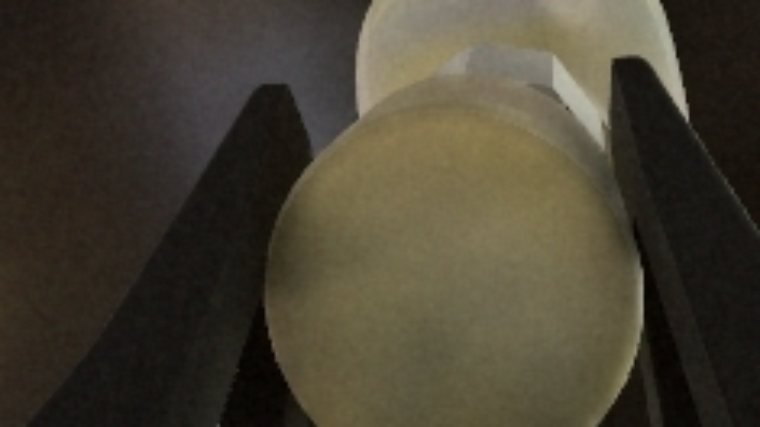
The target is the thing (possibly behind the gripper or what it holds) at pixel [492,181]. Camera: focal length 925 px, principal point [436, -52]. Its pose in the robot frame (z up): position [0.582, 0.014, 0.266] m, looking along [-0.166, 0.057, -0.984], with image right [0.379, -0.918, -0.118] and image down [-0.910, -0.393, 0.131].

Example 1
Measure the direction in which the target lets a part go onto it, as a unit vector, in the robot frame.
[0.00, 0.00, -1.00]
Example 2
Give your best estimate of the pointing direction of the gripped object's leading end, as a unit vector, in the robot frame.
[-0.13, -0.05, -0.99]
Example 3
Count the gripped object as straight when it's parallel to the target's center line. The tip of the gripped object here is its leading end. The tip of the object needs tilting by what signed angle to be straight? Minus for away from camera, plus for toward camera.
+7.9°
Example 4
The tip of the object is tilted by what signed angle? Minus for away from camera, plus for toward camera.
-7.9°
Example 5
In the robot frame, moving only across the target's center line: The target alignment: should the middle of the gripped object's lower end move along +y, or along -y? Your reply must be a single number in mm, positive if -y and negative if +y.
2
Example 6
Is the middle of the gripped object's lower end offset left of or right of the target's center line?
left
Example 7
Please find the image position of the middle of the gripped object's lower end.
[467, 229]
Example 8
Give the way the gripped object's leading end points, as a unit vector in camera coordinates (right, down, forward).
[0.11, 0.01, 0.99]
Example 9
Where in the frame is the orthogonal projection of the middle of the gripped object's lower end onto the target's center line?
[484, 236]
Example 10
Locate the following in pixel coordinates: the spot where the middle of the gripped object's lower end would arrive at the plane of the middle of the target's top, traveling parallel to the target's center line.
[478, 176]
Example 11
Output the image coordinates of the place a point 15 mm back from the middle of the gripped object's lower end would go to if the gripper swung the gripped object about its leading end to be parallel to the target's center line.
[453, 299]
